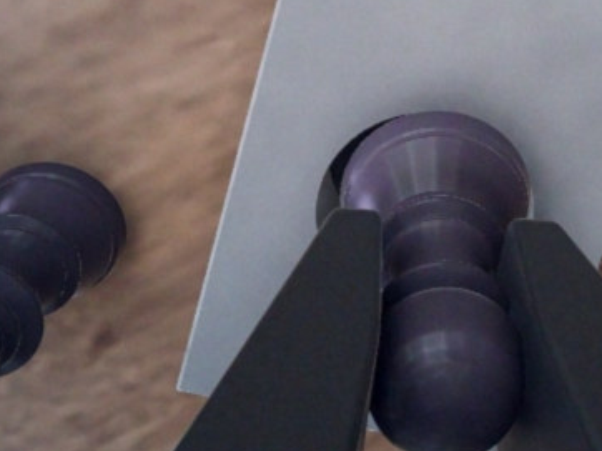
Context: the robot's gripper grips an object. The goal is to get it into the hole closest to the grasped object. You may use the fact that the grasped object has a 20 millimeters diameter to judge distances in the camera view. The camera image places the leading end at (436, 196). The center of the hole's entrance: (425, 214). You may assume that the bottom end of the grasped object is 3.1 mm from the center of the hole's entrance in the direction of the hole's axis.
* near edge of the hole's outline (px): (418, 112)
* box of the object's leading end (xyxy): [340, 109, 529, 276]
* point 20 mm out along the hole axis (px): (431, 326)
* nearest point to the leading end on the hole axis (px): (426, 229)
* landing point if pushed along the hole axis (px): (434, 183)
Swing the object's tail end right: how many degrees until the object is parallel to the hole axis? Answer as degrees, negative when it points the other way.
1
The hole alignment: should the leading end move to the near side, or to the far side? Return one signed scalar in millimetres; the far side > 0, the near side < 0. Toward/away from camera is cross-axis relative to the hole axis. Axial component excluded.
3.8
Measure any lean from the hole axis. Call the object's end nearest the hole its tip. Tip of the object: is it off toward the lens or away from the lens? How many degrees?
Toward the lens, 4°
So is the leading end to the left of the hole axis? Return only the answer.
no
